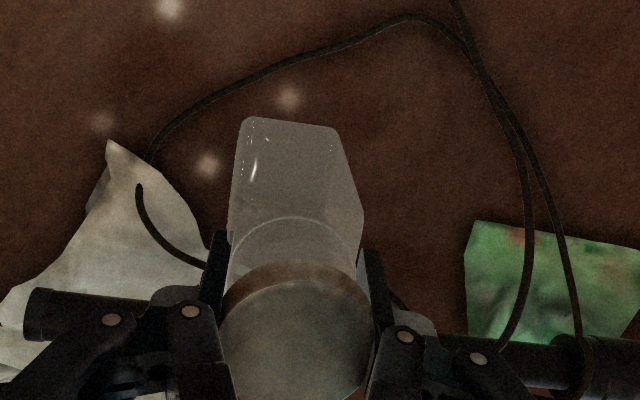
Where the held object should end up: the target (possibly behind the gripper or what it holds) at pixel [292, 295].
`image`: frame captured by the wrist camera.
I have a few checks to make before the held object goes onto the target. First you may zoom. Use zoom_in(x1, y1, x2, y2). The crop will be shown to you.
zoom_in(130, 150, 380, 400)
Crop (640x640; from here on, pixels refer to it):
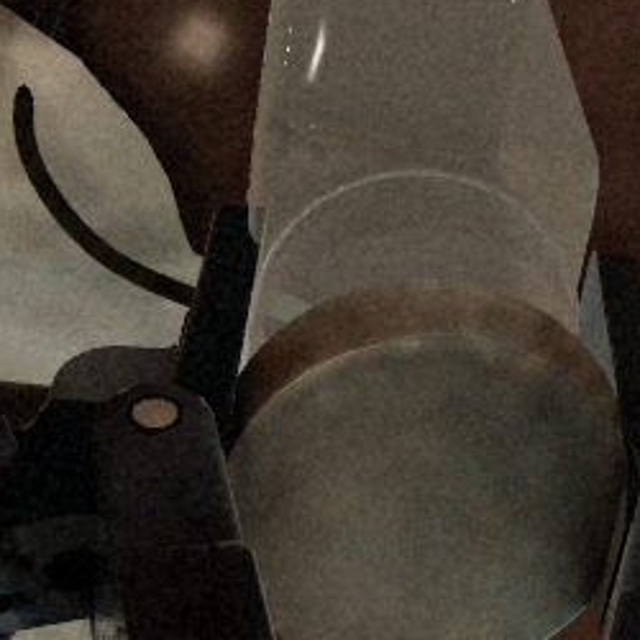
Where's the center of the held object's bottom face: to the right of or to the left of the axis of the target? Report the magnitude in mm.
0 mm
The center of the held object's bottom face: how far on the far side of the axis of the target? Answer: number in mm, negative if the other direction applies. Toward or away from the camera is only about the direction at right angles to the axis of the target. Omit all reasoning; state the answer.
8
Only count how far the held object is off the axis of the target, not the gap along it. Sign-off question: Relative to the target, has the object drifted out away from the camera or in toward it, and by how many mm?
Out away from the camera, 8 mm
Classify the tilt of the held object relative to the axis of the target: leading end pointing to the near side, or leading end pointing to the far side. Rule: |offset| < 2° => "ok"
ok
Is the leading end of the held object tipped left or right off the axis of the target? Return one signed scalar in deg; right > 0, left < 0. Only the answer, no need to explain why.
0
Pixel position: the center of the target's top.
(416, 372)
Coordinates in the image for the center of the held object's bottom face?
(420, 456)
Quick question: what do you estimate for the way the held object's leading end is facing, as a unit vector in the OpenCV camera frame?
[-0.06, -0.40, 0.91]
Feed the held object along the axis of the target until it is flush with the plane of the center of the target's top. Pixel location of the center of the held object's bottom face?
(419, 431)
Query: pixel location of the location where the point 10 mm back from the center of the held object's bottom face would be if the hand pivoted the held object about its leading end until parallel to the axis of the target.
(421, 513)
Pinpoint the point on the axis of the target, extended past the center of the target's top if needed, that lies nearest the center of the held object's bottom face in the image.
(417, 397)
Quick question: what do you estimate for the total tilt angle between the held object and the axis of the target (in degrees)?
0
